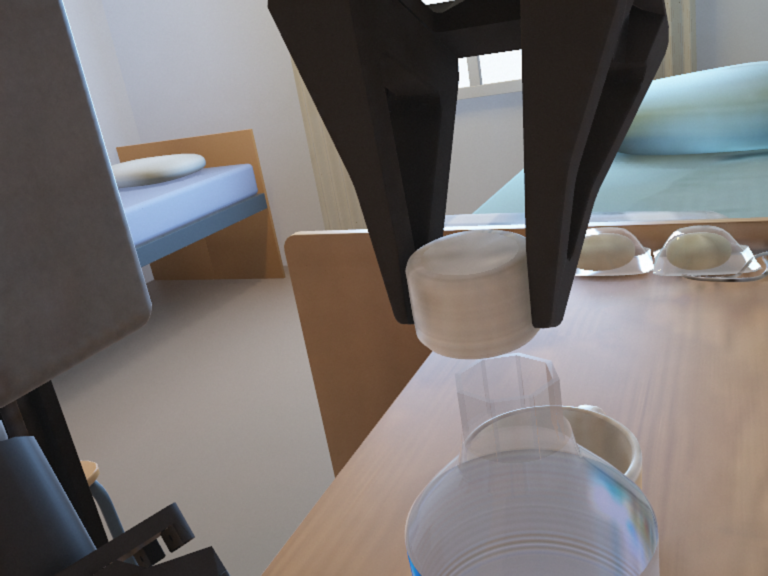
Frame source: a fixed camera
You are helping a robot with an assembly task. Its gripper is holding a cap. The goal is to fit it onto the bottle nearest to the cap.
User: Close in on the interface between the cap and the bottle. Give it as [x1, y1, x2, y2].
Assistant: [370, 190, 610, 430]
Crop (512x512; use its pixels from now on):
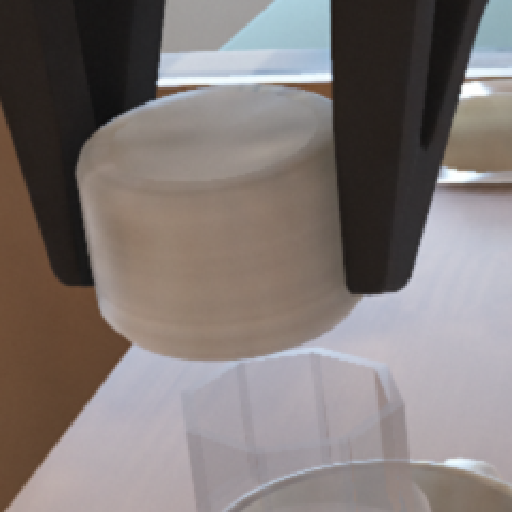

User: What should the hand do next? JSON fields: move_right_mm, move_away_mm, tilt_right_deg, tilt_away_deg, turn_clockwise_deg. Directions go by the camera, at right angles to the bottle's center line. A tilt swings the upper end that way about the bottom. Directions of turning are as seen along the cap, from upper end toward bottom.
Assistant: {"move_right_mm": 4.1, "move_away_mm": -6.0, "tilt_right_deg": 1, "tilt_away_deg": 7, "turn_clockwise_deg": 0}

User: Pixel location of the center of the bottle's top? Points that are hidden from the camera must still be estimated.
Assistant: (288, 397)

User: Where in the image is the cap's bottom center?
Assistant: (235, 296)

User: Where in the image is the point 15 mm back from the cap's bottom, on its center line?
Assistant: (216, 172)

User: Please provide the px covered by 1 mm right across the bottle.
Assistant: 9.6

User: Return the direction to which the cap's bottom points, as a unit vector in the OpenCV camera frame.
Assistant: [0.19, 0.88, 0.43]

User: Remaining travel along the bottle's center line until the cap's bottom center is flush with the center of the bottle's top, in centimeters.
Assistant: 1.0 cm

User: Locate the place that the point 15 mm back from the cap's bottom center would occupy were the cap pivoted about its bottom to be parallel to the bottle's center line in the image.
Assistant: (218, 165)

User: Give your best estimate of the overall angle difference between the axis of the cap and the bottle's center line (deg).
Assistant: 7°
